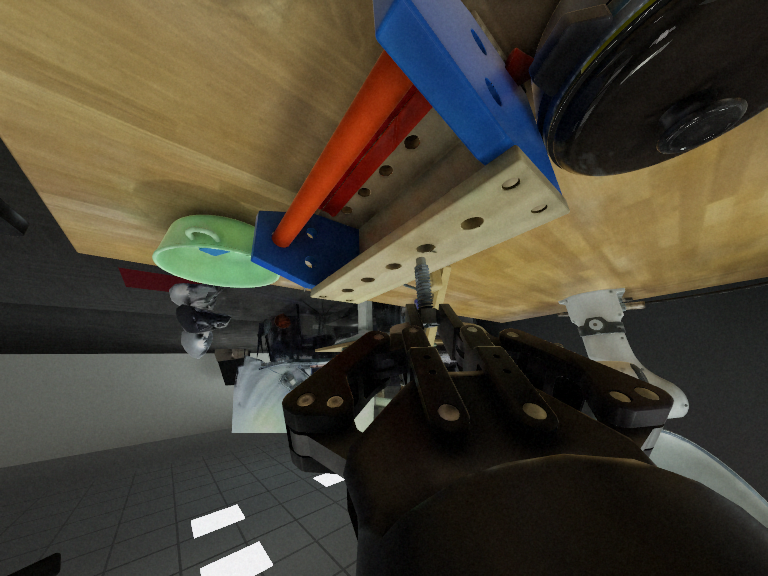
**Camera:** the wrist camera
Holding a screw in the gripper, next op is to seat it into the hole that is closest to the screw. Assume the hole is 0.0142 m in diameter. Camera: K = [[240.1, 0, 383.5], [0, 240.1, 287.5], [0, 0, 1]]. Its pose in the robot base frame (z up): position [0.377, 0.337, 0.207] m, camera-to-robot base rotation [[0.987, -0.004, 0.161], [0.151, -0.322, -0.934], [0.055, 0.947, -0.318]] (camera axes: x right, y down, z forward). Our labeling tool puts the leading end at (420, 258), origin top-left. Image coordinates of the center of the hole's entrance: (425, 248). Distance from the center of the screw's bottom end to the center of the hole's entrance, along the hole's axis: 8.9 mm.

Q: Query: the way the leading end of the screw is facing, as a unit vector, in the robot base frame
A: [0.01, -0.01, -1.00]
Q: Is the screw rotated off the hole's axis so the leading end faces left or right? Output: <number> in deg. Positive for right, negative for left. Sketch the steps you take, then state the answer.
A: Leading end at (420, 258)
50 mm back along its center line: (427, 323)
If it were straight, that would be at (428, 324)
The difference has a component of 0.8 px left
At about 1.46 px/mm, that's 0.8 / 1.46 = 0.5 mm
Its tail end leans asin(0.5 / 50) = 1° that way, so its leading end points right
So: +1
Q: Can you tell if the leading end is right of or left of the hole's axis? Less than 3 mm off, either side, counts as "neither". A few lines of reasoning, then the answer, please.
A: Leading end at (420, 258), hole at (425, 248)
Gap along the axis ≈ 8.9 mm
Pushed straight in, it lands at (419, 248)
Its miss has a component of 6.1 px left
Scale that way ≈ 1.31 px/mm
Offset = 6.1 / 1.31 = 4.7 mm
So: left
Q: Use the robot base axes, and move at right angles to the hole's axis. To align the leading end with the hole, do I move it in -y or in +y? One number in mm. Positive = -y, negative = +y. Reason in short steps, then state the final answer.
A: Move right ≈ 4.7 mm, along [0.94, 0.35, 0.00]
Move away from the camera ≈ 2.3 mm, along [0.35, -0.94, 0.00]
y: 4.7 × 0.35 + 2.3 × -0.94 = -0.5 mm
So: +0.5
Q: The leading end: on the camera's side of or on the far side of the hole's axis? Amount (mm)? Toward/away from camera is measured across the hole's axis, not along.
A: 2.3 mm to the camera's side
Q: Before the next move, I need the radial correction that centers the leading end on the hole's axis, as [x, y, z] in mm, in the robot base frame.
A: [5.2, -0.5, 0.0]
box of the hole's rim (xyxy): [416, 244, 435, 252]
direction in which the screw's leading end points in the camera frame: [-0.04, -0.94, 0.33]
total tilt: 1°
